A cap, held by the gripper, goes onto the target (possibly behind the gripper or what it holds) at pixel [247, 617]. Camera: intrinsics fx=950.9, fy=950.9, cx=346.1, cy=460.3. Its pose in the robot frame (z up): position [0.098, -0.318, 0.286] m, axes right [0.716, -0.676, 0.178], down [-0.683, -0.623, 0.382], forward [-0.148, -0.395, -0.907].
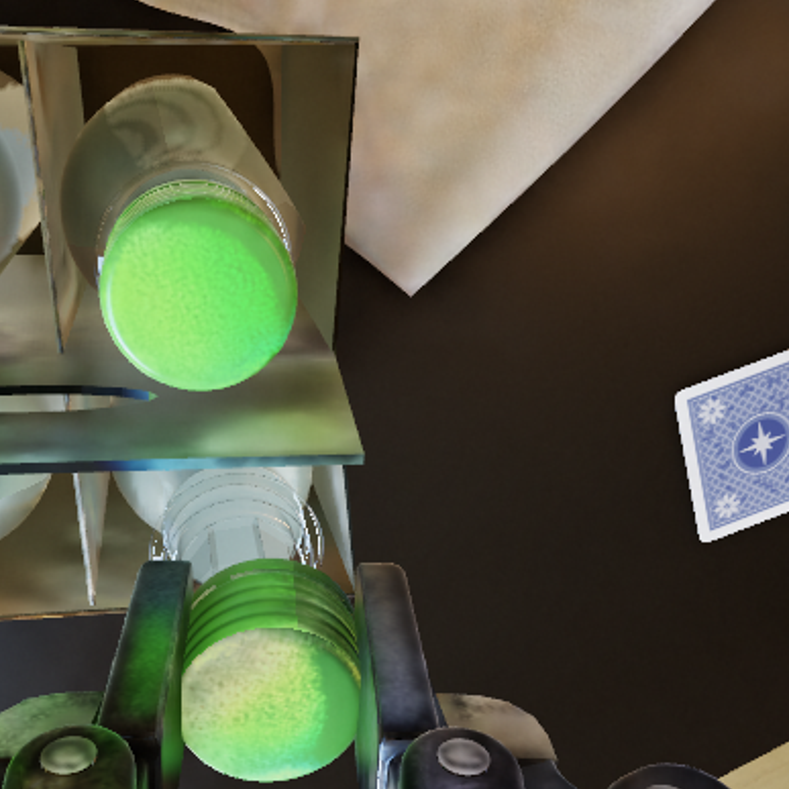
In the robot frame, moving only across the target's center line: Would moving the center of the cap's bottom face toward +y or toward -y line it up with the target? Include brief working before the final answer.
Move to the right ≈ -2.7 mm, along [0.80, -0.60, 0.00]
Move away from the viewer ≈ -0.1 mm, along [-0.60, -0.80, 0.00]
y: -2.7 × -0.6 + -0.1 × -0.8 = 1.7 mm
=> +y
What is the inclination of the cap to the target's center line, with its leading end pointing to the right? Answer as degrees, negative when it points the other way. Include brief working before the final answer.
Leading end at (269,632)
10 mm back along its center line: (270,674)
If it were straight, that would be at (276,672)
The difference has a component of 6.8 px to the left
At about 7.37 px/mm, that's 6.8 / 7.37 = 0.9 mm
Its rear end leans asin(0.9 / 10) = 5° that way, so its leading end points to the right
=> +5
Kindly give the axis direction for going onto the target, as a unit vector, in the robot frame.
[0.00, 0.00, -1.00]
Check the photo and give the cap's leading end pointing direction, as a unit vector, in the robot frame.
[0.08, -0.04, -1.00]
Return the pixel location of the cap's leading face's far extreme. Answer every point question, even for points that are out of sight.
(281,702)
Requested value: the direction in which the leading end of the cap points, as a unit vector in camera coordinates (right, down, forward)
[-0.09, -0.41, 0.91]
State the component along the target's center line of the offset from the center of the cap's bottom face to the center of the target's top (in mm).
4.9 mm
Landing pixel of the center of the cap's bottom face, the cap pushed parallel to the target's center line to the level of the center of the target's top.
(265,615)
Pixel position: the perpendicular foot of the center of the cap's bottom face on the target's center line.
(250,635)
